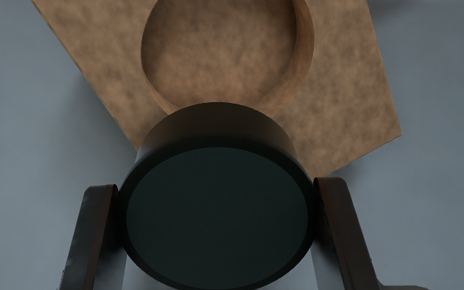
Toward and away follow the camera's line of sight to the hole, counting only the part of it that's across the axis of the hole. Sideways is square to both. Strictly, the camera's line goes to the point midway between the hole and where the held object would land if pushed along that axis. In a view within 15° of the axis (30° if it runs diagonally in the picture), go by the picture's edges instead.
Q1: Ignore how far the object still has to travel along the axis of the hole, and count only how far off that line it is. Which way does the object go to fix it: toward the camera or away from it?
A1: Toward the camera, 25.3 mm.

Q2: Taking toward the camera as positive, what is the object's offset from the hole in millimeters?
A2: -25.3 mm

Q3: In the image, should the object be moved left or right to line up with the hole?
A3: Right

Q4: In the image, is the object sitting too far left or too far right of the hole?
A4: Left

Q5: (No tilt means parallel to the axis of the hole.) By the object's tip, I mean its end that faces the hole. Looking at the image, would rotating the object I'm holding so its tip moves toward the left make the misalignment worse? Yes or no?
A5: No

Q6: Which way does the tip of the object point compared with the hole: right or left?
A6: Right

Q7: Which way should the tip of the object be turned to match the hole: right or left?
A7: Left
